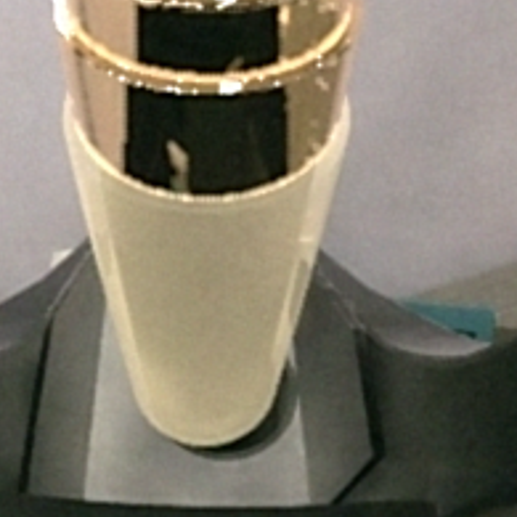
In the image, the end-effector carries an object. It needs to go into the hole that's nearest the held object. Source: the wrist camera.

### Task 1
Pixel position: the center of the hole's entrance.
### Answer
(224, 389)
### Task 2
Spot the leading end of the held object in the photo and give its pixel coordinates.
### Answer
(204, 378)
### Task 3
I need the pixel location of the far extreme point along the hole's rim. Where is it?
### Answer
(226, 330)
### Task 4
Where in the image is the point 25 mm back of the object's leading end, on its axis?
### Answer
(204, 345)
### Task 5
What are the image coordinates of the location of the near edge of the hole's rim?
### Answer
(222, 452)
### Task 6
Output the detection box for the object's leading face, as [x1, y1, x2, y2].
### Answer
[134, 316, 274, 446]
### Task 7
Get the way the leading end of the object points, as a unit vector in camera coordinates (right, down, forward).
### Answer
[-0.03, 0.62, 0.78]
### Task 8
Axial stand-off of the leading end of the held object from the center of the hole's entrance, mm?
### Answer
Hard to tell at this size: about 15 to 37 mm. A closer look would settle it.
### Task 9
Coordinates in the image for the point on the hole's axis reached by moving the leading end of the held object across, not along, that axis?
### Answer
(226, 368)
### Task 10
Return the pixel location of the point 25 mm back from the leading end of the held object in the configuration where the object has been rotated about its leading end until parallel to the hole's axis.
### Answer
(204, 346)
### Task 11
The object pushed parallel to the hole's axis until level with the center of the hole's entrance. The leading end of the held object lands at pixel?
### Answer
(204, 398)
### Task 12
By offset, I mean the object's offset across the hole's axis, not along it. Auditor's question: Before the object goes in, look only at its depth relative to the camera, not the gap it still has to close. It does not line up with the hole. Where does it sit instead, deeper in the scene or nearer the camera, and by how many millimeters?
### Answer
Nearer the camera, 3.5 mm
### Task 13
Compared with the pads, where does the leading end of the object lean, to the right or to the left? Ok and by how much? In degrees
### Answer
0.0°
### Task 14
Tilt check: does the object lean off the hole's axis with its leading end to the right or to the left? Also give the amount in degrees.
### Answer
0.2° left
